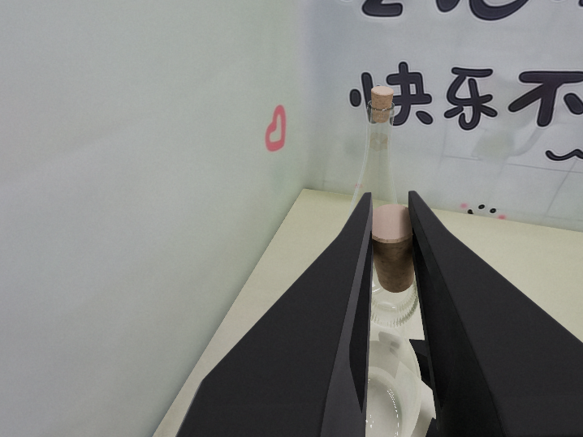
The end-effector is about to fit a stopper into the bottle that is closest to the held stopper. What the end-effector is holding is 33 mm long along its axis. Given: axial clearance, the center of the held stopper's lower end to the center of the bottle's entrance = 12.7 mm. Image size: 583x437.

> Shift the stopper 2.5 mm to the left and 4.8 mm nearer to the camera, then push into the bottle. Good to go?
Not yet. That move goes the wrong way. Swing the stopper's upper end 10 degrees to the right and 7 degrees nearer to the camera, pivoting on its leading end. Shift the stopper 2.5 mm to the left and 4.8 mm further from the camera. Then slide it straight in.
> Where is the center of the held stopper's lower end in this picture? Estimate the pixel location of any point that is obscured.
(396, 276)
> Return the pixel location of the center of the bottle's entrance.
(390, 280)
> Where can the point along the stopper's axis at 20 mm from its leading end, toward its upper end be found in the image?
(393, 244)
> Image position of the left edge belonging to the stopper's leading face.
(378, 274)
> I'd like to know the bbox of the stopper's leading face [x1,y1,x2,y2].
[378, 261, 414, 294]
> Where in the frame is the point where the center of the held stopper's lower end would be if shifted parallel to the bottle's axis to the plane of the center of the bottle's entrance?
(393, 290)
